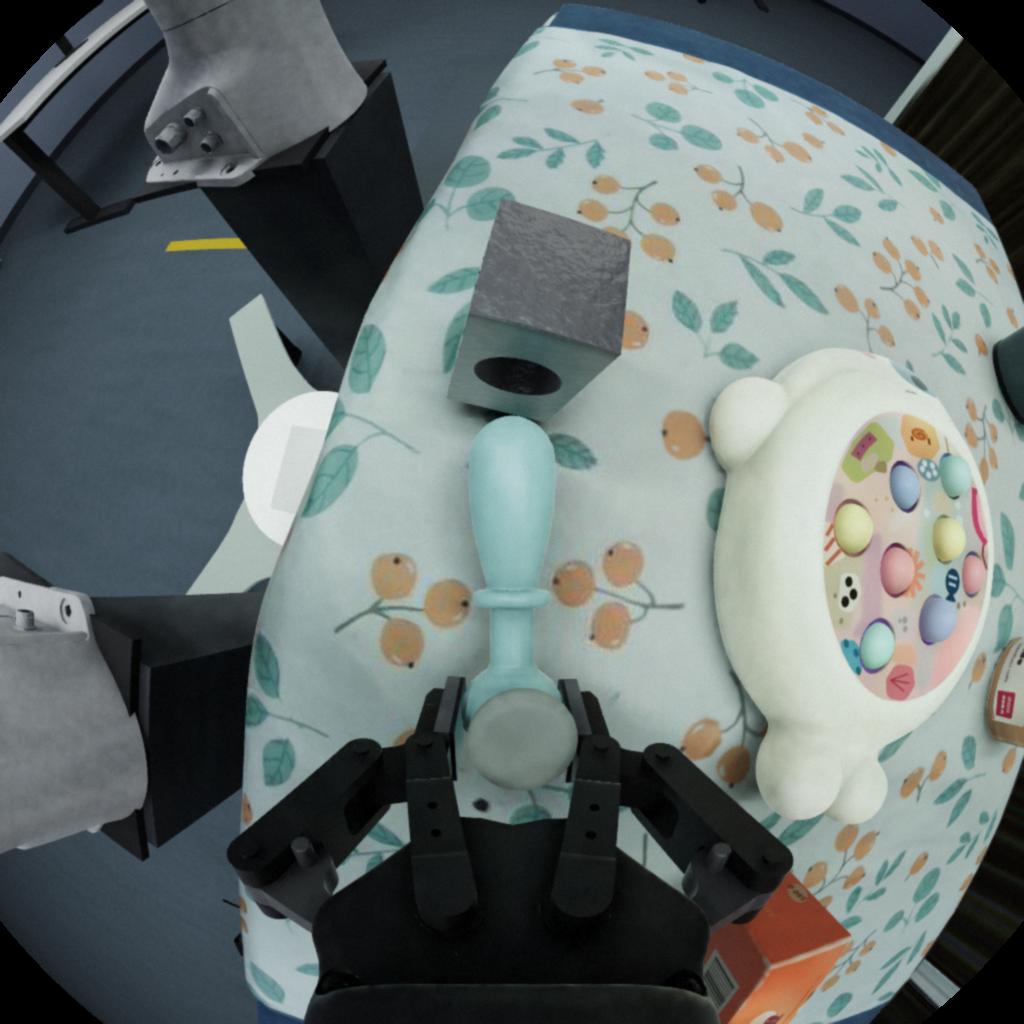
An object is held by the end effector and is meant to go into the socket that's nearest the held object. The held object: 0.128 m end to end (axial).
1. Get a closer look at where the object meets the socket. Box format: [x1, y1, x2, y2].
[180, 270, 710, 800]
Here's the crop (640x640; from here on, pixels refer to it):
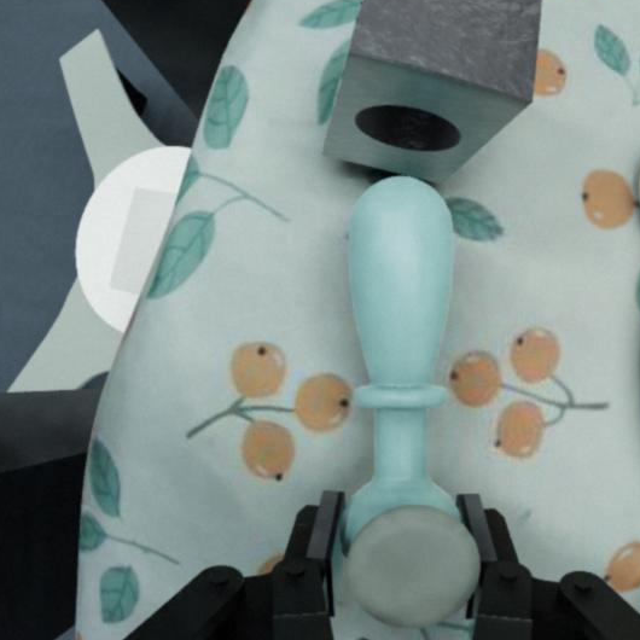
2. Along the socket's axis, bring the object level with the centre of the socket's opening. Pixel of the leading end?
[408, 141]
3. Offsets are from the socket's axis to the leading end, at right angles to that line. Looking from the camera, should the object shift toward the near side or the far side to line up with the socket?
Near side
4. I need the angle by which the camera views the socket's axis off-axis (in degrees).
66
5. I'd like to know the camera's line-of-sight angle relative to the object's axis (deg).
71
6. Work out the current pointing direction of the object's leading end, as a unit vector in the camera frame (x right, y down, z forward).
[0.01, -0.99, 0.13]
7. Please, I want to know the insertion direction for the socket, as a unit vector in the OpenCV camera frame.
[0.18, -0.98, 0.13]
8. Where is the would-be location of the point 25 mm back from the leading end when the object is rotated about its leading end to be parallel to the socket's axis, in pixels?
[386, 254]
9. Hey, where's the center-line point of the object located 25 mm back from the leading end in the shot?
[400, 256]
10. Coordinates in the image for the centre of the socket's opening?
[407, 129]
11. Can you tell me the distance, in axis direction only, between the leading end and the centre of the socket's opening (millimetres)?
13
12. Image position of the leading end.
[401, 178]
